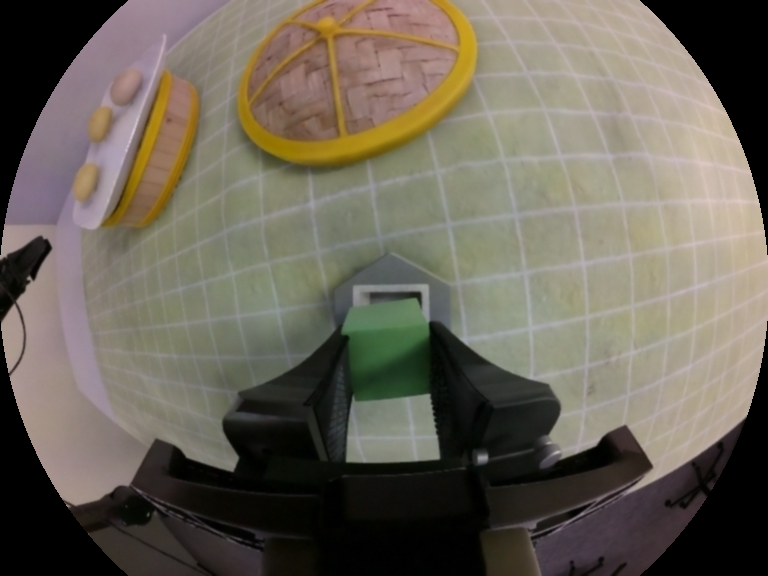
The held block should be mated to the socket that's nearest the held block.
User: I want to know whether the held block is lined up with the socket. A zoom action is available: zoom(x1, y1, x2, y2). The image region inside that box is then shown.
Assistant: zoom(320, 280, 440, 400)
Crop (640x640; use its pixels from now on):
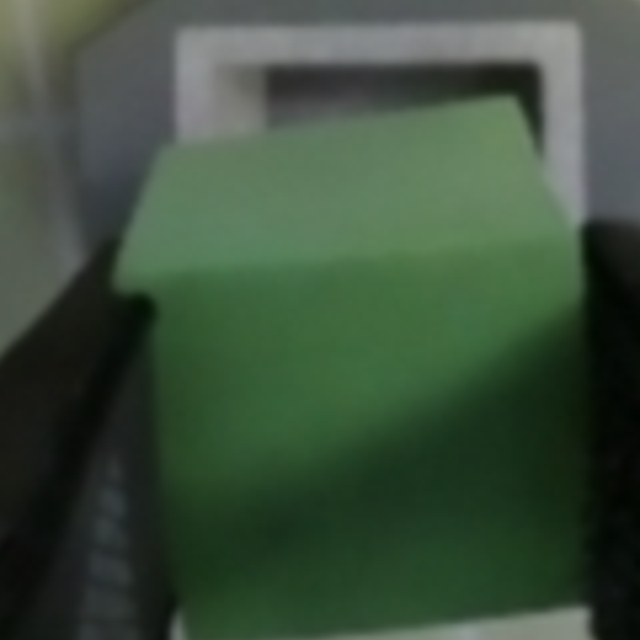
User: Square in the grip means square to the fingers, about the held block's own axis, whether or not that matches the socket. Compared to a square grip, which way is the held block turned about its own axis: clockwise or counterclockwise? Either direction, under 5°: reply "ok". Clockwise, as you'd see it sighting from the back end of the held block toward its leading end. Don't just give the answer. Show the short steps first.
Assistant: Across its leading end, its midline runs from (183,304) to (534,256)
Square in the fingers, that would run from (180,284) to (535,276)
So it's rolled about 7° counterclockwise
Answer: counterclockwise
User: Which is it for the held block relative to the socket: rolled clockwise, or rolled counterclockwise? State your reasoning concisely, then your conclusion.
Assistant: Across its leading end, its midline runs from (183,304) to (534,256)
Matched to the socket, that would run from (181,290) to (535,270)
So it's rolled about 5° counterclockwise
Answer: counterclockwise
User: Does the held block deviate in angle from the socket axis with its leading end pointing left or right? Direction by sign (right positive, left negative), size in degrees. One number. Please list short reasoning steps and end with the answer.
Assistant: Leading end at (358,281)
30 mm back along its center line: (368,427)
If it were straight, that would be at (277,379)
The difference has a component of 88.6 px right
At about 12.36 px/mm, that's 88.6 / 12.36 = 7.2 mm
Its back end leans asin(7.2 / 30) = 14° that way, so its leading end points left
Answer: -14
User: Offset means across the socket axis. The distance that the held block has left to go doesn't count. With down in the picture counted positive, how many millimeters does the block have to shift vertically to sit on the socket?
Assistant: -1.8 mm
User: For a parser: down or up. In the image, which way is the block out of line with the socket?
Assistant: down
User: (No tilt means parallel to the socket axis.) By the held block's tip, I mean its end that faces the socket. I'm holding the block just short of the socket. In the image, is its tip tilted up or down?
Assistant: Up
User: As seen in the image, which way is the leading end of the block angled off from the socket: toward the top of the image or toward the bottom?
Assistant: top
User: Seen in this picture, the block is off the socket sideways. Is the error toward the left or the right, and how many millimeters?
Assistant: Toward the right, 1.5 mm
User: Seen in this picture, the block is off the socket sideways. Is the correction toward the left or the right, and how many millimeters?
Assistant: Toward the left, 1.5 mm
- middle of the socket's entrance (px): (376,226)
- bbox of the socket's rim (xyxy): [204, 59, 548, 386]
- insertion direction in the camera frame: [0.22, -0.10, 0.97]
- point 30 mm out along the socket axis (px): (309,300)
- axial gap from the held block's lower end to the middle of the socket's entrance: 16.3 mm
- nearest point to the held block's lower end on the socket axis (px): (343,263)
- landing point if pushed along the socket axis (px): (390,243)
